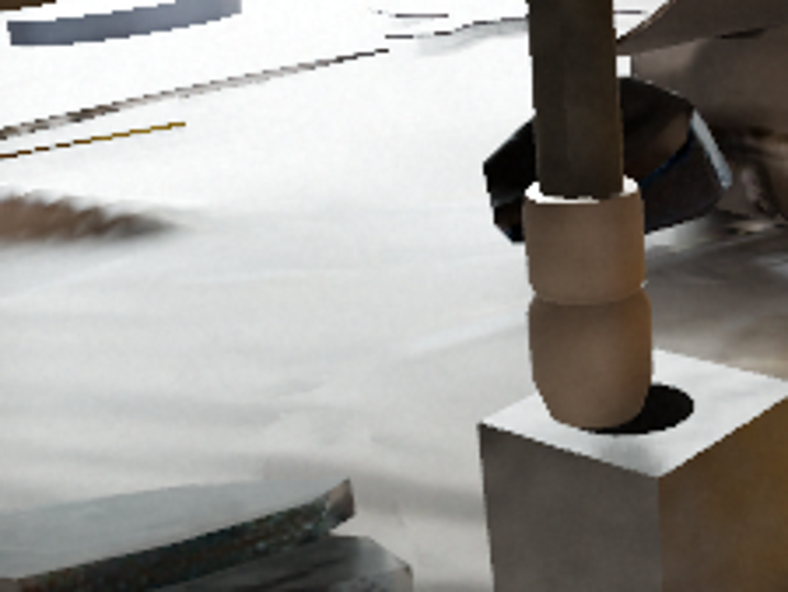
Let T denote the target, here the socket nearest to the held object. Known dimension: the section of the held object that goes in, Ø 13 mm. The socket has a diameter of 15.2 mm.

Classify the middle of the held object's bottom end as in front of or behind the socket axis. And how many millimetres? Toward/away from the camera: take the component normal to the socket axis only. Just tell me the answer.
in front, 6.4 mm
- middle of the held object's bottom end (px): (595, 418)
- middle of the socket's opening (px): (628, 407)
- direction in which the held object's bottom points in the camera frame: [0.06, 0.93, 0.35]
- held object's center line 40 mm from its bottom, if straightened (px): (574, 50)
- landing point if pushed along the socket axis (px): (596, 433)
